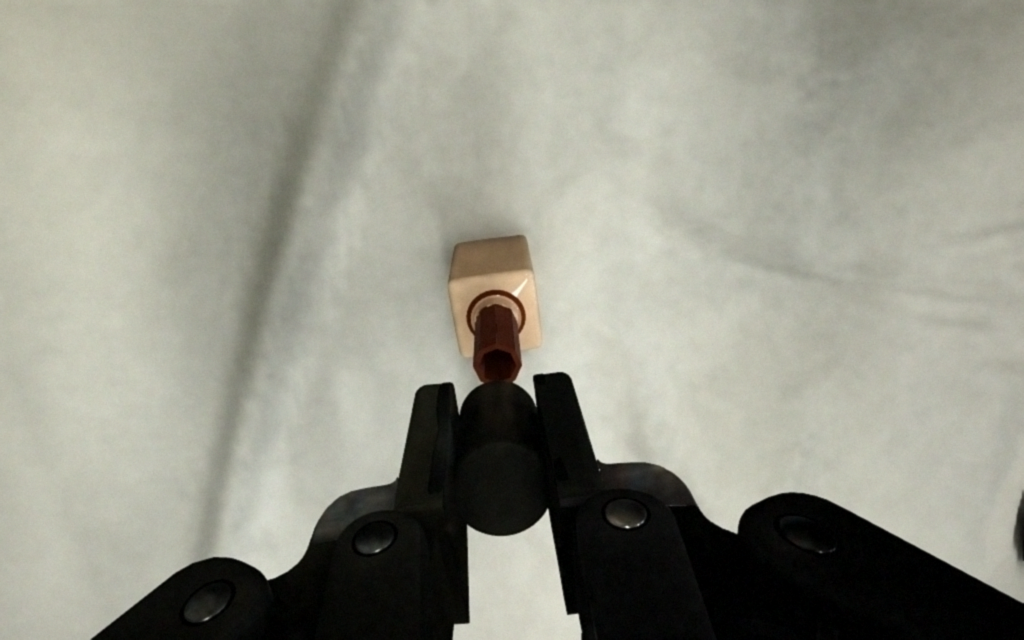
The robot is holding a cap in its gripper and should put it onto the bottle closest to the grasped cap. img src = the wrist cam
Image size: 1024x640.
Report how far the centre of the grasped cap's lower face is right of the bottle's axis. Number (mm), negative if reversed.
0

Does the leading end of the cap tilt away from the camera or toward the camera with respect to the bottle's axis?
away

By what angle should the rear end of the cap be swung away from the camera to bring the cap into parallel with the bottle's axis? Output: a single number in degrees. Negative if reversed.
+13

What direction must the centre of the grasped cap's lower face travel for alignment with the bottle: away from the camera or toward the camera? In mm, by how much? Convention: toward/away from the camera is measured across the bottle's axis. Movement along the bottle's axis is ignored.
away, 2 mm

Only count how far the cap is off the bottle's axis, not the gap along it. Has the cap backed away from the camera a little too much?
No

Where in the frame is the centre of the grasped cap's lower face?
(498, 417)

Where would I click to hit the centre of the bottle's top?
(497, 365)

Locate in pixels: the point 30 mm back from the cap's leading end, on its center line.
(500, 477)

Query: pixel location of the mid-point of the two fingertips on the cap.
(497, 421)

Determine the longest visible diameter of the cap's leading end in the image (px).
78 px

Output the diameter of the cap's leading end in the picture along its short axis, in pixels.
74 px

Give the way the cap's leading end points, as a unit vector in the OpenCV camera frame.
[-0.03, -0.18, 0.98]

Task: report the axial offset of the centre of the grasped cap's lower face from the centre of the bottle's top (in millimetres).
29 mm

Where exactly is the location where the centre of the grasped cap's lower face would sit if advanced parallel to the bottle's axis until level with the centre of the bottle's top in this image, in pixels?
(496, 357)

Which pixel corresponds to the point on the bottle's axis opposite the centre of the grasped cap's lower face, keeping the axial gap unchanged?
(499, 427)

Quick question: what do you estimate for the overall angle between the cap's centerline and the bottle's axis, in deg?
13 degrees
